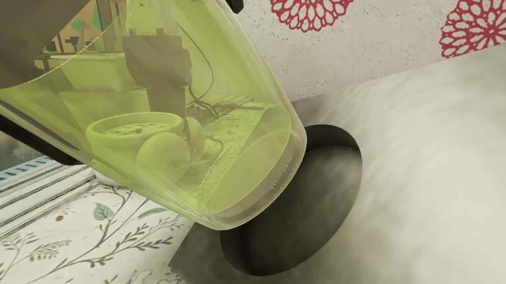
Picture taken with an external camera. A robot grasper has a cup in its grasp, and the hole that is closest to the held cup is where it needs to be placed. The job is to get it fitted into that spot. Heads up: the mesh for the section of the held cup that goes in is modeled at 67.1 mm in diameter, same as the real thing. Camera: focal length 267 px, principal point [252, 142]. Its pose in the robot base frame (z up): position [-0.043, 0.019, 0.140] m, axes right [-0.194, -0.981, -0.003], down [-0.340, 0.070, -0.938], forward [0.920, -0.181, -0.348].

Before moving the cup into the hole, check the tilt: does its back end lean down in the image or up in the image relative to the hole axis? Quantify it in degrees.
1 deg up

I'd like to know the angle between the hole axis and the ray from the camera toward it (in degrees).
54

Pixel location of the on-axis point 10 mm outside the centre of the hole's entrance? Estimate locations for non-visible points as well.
[264, 174]

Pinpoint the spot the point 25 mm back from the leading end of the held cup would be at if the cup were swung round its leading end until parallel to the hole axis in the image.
[215, 138]

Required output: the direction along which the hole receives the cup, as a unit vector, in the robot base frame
[0.04, -0.67, -0.74]

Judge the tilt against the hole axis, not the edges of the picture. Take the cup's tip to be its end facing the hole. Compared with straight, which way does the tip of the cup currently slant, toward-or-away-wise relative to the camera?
Toward the camera

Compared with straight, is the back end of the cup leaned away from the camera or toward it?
Away from the camera

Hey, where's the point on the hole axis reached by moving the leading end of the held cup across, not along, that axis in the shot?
[274, 183]

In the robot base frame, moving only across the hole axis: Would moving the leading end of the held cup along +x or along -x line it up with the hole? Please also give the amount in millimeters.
17.6 mm -x

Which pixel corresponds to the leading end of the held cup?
[253, 172]

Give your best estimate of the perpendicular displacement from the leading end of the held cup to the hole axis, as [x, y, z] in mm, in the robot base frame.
[-17.6, -5.0, 3.5]

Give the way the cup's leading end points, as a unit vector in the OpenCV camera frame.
[0.67, 0.66, 0.35]

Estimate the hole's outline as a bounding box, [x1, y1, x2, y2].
[219, 124, 362, 275]

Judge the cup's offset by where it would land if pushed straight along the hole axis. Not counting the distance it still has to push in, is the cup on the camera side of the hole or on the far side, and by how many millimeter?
On the far side, 18.5 mm.

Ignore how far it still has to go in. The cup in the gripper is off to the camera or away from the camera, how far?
Away from the camera, 18.5 mm.

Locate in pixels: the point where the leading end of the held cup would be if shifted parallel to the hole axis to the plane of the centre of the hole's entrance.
[259, 177]

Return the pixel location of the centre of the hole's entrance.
[280, 188]
